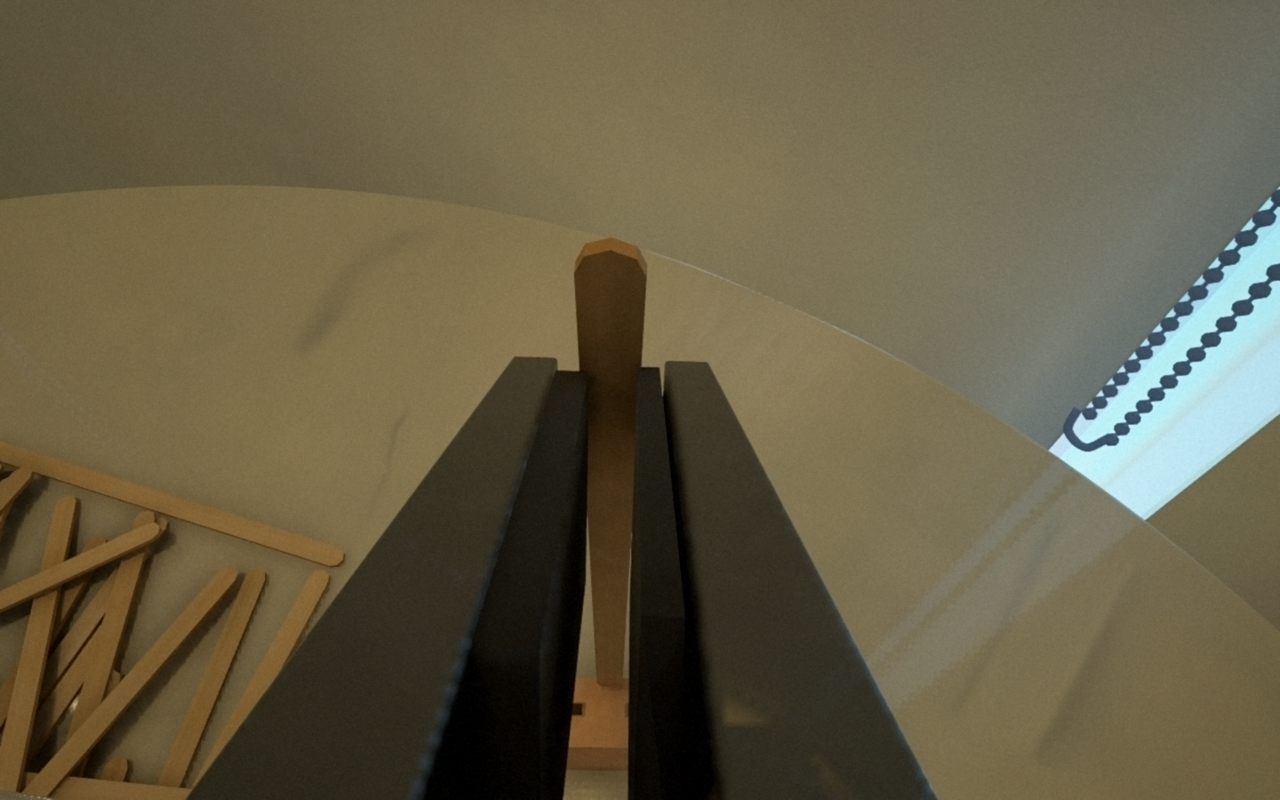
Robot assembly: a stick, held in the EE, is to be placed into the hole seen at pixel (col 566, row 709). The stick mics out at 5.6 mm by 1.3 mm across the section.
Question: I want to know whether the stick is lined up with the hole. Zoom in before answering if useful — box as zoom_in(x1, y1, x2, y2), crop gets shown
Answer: zoom_in(480, 580, 690, 790)
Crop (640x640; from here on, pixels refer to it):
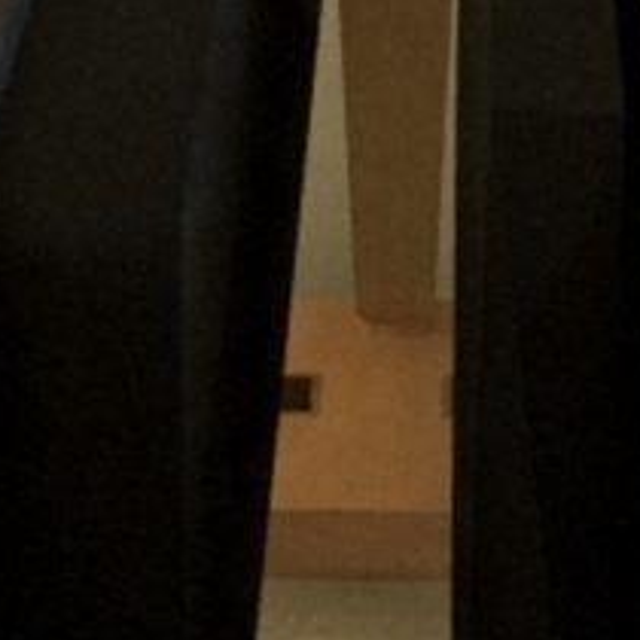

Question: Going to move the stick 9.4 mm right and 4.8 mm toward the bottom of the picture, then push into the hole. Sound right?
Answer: No. That move goes the wrong way. Turn the stick 2.3° counterclockwise, as seen from its tail end. Move the stick 9.4 mm left and 4.8 mm toward the bottom of the picture. Then push it straight in.
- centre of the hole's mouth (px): [264, 393]
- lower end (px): [395, 317]
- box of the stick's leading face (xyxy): [363, 306, 427, 328]
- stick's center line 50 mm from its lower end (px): [396, 102]
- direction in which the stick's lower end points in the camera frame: [-0.03, 0.54, 0.84]
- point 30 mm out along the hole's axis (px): [238, 281]
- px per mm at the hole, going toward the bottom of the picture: 14.5
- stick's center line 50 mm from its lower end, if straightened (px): [387, 84]
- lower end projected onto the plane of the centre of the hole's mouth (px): [395, 326]
